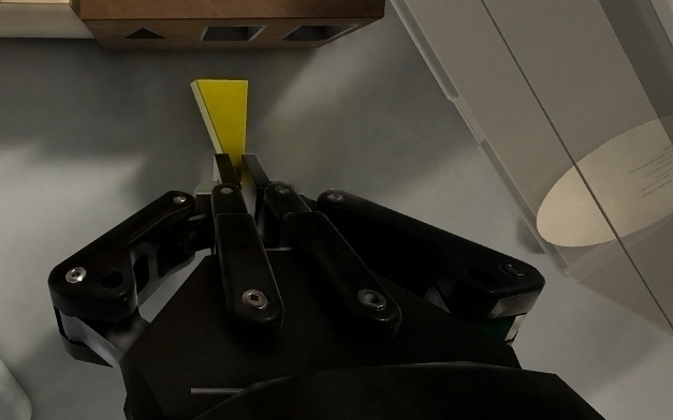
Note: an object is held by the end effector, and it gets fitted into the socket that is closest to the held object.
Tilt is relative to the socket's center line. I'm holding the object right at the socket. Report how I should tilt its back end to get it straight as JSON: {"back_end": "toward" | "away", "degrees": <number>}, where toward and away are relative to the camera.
{"back_end": "toward", "degrees": 2}

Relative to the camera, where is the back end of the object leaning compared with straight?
Away from the camera

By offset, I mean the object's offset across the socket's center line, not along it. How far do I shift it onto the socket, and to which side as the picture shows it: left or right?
7 mm to the right

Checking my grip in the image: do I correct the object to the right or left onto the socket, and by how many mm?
Right, 7 mm

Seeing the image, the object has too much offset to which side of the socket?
The left

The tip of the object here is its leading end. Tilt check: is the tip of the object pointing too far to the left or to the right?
right

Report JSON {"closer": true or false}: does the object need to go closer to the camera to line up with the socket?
{"closer": false}

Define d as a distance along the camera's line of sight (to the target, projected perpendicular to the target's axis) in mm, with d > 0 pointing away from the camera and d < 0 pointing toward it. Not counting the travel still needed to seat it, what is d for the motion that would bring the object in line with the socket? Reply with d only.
6

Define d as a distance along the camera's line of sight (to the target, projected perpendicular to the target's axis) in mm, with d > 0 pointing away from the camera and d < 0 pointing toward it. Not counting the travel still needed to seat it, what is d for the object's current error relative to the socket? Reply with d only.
-6
